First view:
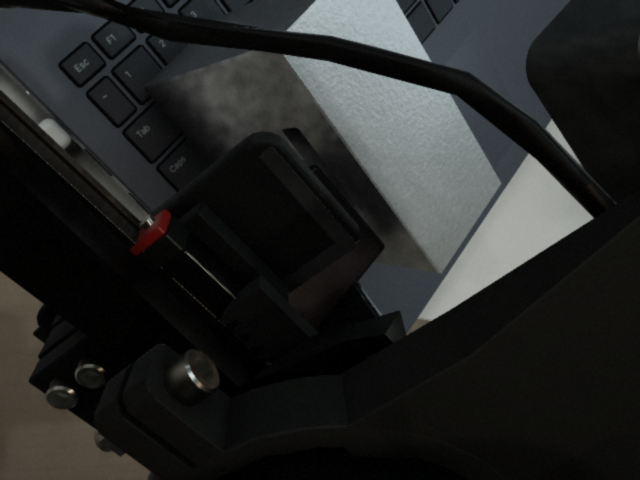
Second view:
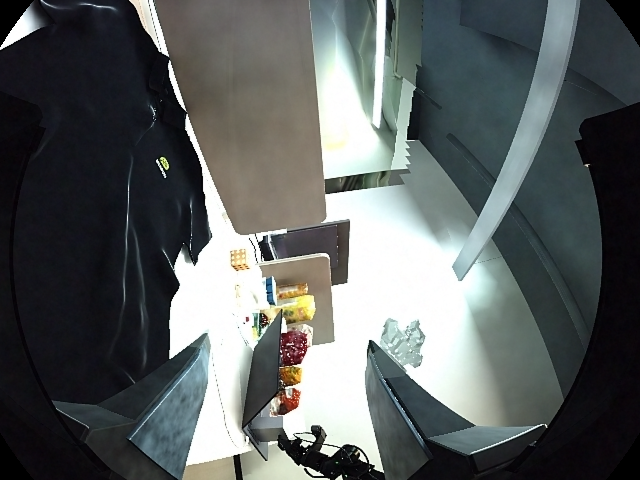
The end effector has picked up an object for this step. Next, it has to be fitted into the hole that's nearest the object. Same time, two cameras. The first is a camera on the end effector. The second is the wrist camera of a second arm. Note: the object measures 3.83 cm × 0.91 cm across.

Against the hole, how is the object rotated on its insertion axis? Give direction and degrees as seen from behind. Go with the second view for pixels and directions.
Anticlockwise 6°
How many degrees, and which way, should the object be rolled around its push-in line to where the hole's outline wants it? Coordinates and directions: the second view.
6° clockwise.
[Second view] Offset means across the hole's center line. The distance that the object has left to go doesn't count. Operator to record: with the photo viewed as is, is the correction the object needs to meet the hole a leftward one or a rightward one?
Leftward
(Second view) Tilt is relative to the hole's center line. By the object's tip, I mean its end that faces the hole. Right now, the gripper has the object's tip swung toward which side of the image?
Right
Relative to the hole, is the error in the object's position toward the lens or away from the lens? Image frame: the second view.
Away from the lens
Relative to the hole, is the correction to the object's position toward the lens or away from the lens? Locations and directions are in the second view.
Toward the lens
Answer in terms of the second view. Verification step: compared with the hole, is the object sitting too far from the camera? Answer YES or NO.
YES
